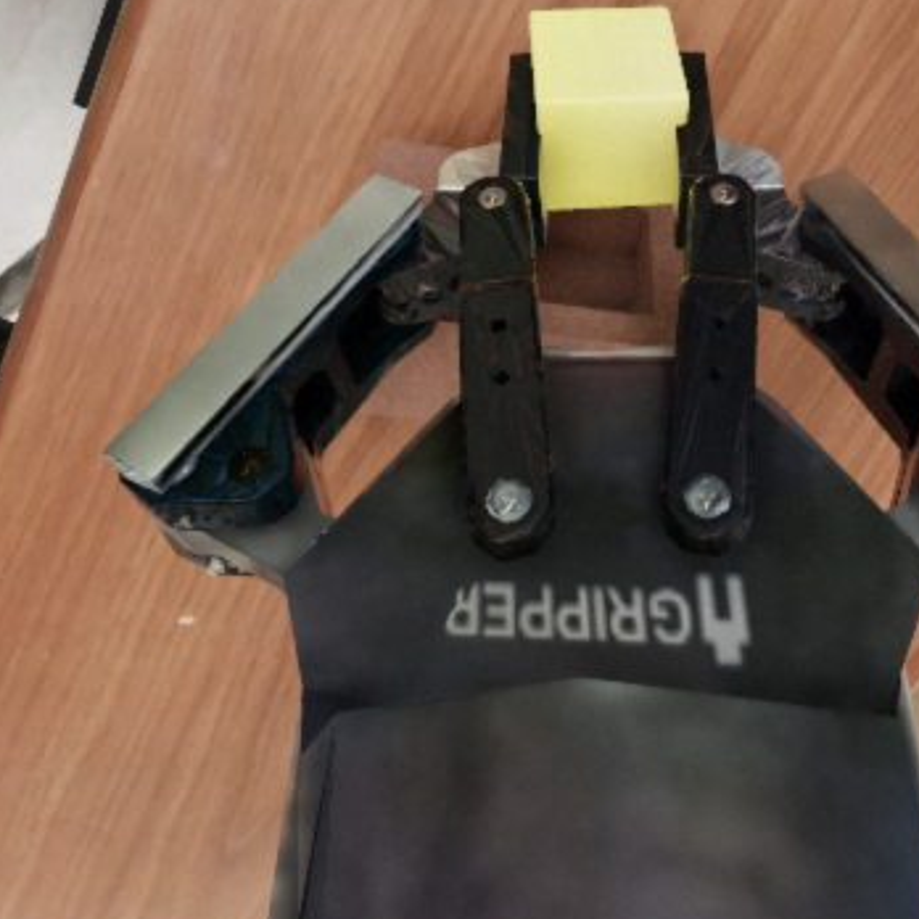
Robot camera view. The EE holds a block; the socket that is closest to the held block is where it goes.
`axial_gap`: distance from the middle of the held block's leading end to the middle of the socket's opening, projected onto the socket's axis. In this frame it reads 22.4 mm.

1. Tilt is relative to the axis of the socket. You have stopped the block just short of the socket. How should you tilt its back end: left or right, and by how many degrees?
Right, 11°
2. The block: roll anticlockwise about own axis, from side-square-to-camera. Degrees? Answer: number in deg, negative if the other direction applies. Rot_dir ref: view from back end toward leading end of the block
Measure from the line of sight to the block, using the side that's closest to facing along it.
6
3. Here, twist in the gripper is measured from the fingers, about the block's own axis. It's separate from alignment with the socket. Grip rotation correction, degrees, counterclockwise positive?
-5°
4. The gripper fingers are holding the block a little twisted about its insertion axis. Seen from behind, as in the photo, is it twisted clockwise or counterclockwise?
Counterclockwise
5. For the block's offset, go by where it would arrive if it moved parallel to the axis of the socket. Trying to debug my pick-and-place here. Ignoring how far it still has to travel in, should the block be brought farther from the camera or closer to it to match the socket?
Closer
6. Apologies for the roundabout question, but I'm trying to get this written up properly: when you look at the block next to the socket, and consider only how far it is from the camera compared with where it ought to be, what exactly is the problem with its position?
It's too far from the camera
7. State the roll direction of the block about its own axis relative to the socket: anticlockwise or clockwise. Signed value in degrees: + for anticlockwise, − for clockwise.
5
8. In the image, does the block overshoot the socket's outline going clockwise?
No.
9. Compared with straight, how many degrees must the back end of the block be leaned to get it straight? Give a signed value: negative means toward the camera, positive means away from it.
+4°
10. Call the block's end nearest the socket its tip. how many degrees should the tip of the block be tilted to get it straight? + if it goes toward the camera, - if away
+4°
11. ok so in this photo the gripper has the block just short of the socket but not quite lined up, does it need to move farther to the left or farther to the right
farther to the right
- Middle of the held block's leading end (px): (605, 159)
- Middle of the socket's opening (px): (584, 251)
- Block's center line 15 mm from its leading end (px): (606, 106)
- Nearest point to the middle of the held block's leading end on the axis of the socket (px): (606, 181)
